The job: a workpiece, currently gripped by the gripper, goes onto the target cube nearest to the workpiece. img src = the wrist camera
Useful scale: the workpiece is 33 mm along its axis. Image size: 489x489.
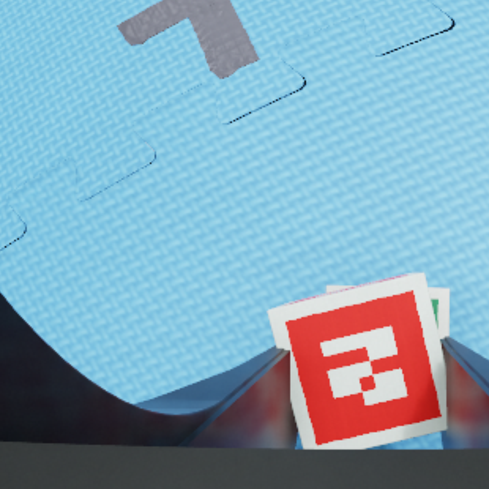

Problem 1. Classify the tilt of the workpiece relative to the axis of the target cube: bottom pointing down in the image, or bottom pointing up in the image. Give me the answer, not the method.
up
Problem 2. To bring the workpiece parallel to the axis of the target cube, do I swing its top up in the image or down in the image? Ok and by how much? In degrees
up, 11°
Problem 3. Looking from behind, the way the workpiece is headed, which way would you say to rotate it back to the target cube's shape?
Clockwise.
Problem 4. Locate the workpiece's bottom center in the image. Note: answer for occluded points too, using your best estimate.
(365, 349)
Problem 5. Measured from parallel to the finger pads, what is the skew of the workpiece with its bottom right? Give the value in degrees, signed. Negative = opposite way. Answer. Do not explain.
-1
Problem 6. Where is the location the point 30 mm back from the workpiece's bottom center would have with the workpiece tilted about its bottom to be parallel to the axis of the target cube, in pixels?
(360, 340)
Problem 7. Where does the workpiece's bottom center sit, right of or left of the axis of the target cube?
left
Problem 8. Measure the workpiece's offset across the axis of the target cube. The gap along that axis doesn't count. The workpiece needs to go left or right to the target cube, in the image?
Right
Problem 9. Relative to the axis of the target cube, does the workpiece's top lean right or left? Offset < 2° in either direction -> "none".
none
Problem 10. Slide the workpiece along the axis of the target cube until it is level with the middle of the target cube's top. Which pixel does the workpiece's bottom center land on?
(366, 350)
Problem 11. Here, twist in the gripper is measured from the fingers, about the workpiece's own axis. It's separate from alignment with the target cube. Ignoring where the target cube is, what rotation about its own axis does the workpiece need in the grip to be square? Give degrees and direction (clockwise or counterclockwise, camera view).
13° clockwise
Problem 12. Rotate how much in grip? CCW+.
-13°
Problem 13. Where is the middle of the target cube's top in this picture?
(386, 348)
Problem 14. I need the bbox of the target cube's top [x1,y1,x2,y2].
[321, 284, 450, 413]
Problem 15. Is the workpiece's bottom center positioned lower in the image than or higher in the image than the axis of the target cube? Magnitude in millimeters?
lower, 0.7 mm
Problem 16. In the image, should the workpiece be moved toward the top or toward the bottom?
Top
